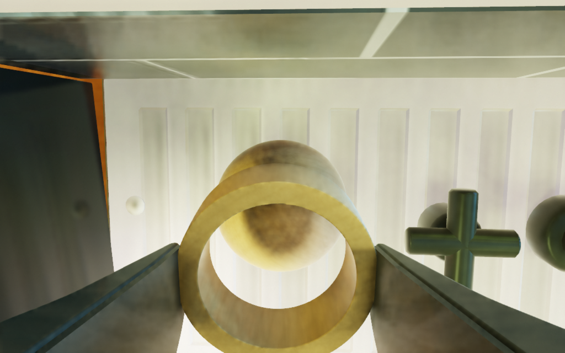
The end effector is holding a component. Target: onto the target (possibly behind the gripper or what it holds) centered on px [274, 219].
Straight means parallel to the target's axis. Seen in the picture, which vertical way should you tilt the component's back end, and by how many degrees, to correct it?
Up, 8°

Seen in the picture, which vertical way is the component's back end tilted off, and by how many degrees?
Down, 8°

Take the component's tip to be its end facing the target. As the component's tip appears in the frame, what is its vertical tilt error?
Tip tilted up

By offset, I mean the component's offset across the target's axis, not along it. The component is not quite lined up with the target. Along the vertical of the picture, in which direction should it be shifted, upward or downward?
Upward

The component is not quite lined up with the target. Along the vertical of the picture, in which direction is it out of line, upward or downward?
Downward

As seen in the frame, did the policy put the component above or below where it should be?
Below

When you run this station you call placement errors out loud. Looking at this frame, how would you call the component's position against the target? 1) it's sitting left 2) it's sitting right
2

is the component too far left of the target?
no

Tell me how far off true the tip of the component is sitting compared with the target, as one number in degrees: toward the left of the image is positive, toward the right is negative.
5°
